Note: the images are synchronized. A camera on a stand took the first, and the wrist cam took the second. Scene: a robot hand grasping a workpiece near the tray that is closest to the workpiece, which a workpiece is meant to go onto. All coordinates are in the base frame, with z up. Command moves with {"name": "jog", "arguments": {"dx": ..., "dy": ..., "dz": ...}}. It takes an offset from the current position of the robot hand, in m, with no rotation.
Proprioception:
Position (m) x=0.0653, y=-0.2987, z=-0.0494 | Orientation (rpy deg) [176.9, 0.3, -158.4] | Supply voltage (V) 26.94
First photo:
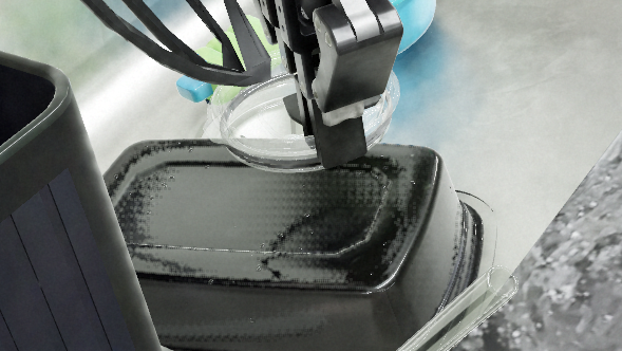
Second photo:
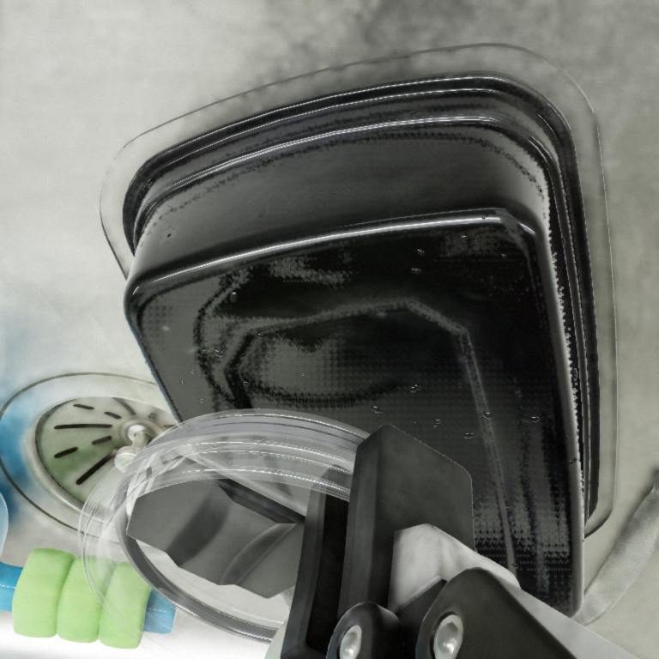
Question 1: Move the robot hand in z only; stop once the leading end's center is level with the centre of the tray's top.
{"name": "jog", "arguments": {"dx": 0.0000, "dy": 0.0000, "dz": -0.0374}}

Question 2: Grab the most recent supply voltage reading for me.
26.94 V

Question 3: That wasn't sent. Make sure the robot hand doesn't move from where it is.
{"name": "jog", "arguments": {"dx": 0.0000, "dy": 0.0000, "dz": 0.0000}}
